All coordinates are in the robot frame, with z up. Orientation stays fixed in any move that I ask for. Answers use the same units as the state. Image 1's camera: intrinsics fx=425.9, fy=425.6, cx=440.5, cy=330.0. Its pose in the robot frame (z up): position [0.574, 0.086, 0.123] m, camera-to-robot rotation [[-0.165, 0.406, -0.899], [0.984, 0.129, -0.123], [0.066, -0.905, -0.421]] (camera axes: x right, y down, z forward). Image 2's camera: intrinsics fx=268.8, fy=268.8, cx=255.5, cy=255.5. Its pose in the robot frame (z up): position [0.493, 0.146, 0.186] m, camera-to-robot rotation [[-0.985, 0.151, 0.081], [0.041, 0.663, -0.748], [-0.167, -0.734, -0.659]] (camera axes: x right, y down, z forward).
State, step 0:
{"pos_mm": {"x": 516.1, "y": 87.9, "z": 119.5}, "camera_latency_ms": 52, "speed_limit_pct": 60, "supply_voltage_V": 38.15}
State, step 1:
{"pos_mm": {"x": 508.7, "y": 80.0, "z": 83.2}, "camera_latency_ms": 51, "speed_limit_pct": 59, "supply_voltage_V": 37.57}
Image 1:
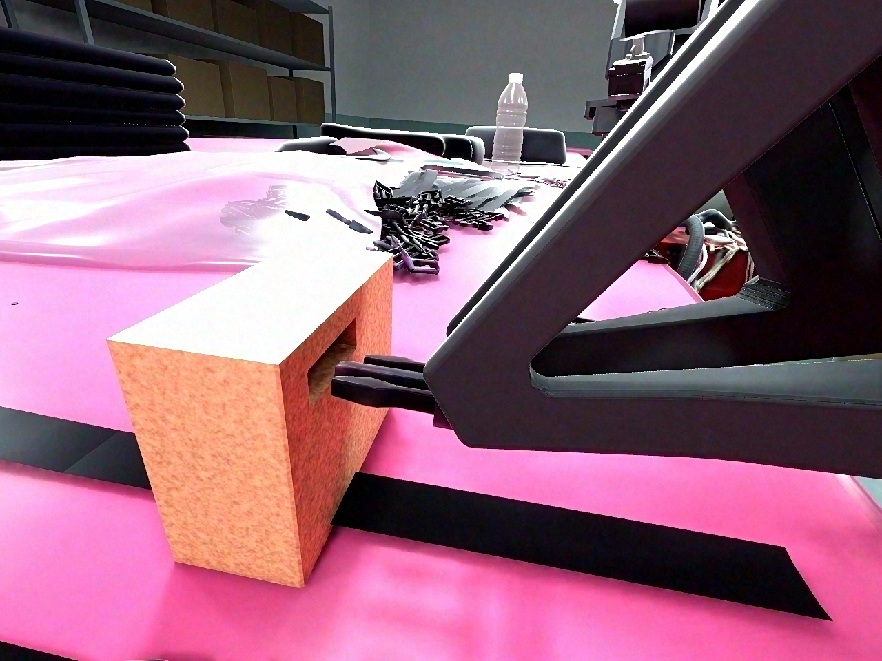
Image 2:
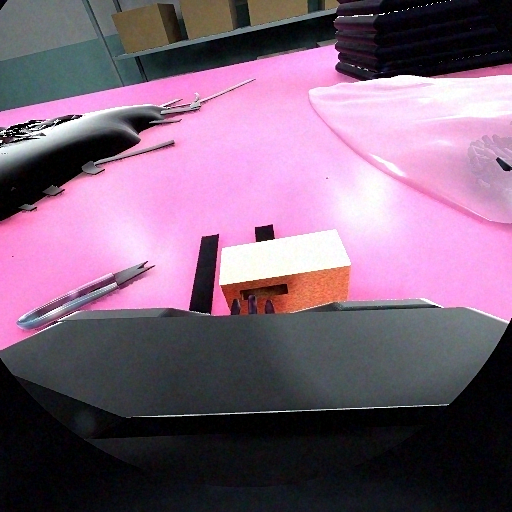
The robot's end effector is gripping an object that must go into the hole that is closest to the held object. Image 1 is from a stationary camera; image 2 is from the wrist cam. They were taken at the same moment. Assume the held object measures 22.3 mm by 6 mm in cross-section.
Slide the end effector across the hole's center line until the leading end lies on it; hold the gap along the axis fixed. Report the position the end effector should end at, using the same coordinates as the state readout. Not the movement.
{"x": 502.6, "y": 80.0, "z": 82.2}
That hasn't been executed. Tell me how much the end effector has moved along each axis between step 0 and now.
{"x": -7.4, "y": -7.9, "z": -36.3}
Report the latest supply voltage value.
37.57 V
